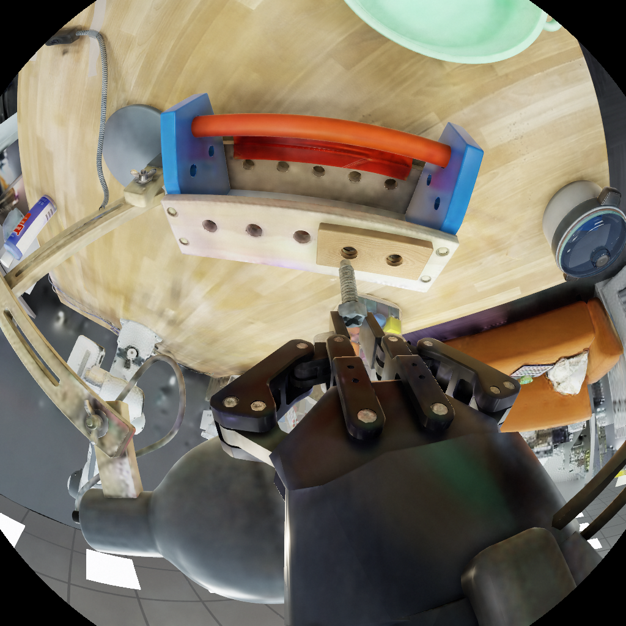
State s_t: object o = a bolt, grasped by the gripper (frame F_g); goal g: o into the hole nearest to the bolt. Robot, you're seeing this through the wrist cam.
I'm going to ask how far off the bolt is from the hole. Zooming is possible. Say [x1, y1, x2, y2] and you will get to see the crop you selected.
[300, 210, 400, 310]
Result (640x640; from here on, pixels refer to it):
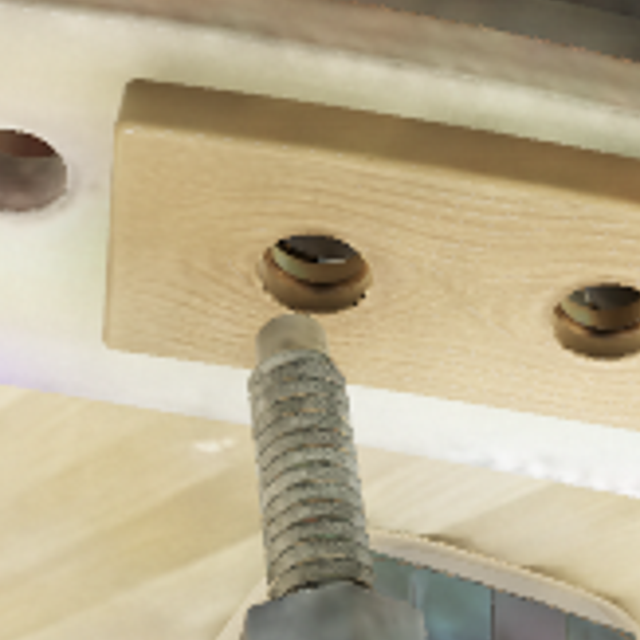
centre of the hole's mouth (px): (314, 275)
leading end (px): (290, 334)
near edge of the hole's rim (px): (318, 235)
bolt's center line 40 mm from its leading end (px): (324, 620)
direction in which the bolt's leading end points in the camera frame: [-0.02, -0.85, 0.52]
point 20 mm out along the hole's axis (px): (302, 402)
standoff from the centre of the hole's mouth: 9.4 mm
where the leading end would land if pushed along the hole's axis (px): (296, 277)
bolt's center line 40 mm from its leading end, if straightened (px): (259, 621)

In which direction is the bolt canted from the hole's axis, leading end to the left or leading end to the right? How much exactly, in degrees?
left, 10 deg

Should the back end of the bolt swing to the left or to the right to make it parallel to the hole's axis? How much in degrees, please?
left, 10 deg

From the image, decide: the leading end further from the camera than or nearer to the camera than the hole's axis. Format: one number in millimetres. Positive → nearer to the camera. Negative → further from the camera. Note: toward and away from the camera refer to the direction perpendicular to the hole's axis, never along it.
-0.7

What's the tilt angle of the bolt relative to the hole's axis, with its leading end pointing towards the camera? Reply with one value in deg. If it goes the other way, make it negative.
-1
